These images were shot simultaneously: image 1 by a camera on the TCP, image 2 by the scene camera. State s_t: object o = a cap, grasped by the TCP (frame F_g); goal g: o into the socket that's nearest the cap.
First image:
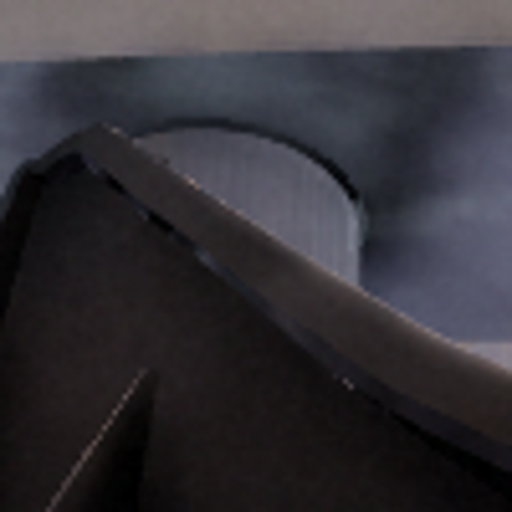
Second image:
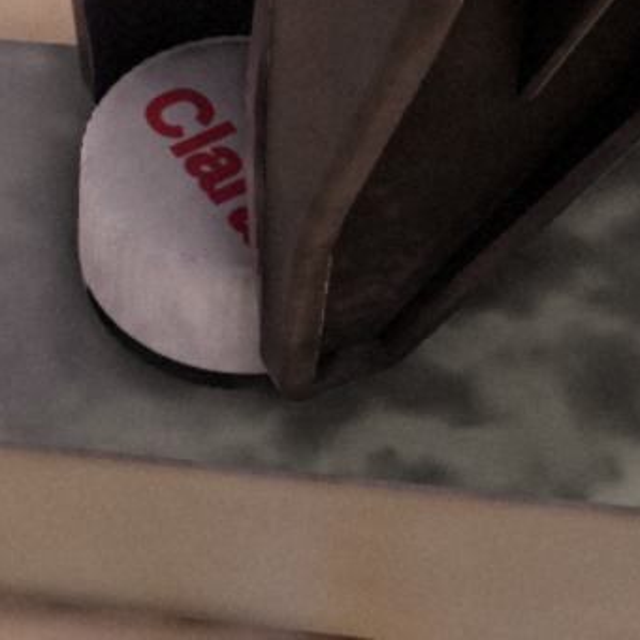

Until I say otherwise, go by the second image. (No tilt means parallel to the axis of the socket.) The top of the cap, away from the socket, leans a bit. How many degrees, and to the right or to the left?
4° to the right
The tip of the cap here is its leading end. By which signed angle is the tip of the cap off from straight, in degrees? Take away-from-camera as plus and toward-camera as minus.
-2°
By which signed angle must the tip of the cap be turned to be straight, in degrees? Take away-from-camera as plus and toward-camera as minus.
+2°
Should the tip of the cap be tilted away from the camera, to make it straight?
Yes
